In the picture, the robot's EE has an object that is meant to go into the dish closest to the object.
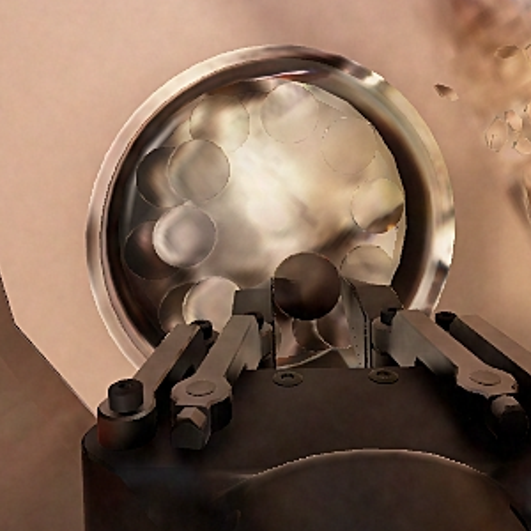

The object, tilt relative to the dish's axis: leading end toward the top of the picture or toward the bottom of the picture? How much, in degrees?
up, 2°

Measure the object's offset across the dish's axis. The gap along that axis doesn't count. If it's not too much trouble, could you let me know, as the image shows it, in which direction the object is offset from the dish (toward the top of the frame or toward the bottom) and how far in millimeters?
Toward the bottom of the frame, 12 mm

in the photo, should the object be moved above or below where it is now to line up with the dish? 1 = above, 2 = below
1

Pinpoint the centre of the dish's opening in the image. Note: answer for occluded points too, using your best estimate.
[282, 234]

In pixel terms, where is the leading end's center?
[306, 285]

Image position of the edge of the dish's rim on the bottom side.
[282, 406]

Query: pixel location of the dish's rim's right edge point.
[443, 226]

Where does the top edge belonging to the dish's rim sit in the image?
[282, 57]

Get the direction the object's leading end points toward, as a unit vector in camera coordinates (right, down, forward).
[-0.02, -0.10, 0.99]

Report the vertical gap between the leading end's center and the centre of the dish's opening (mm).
26 mm

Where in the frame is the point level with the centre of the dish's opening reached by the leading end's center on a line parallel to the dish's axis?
[288, 265]

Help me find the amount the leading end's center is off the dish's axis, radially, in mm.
13 mm
